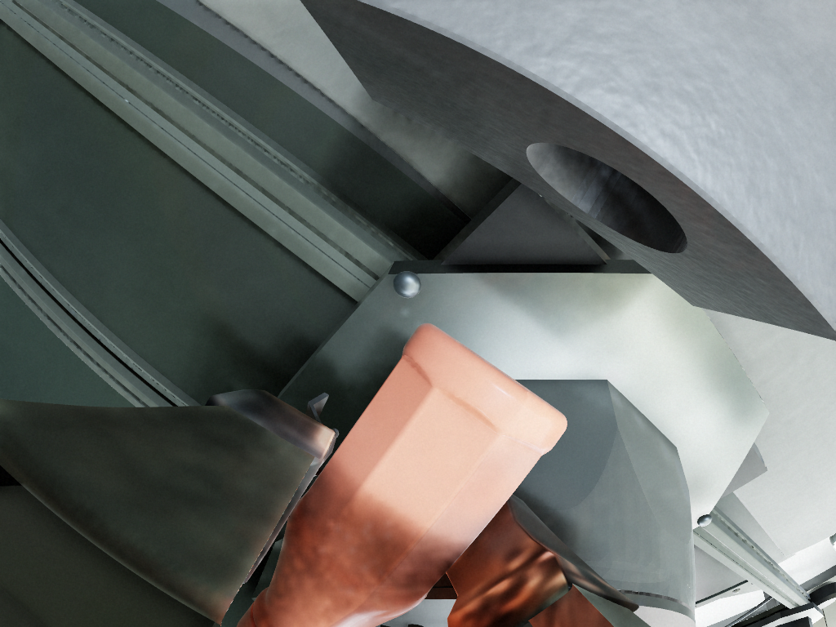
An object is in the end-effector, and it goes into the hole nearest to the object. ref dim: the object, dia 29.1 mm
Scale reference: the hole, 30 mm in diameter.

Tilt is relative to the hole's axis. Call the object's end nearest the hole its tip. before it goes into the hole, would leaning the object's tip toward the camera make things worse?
no
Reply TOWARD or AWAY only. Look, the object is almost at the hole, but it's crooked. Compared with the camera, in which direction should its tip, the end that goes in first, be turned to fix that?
TOWARD
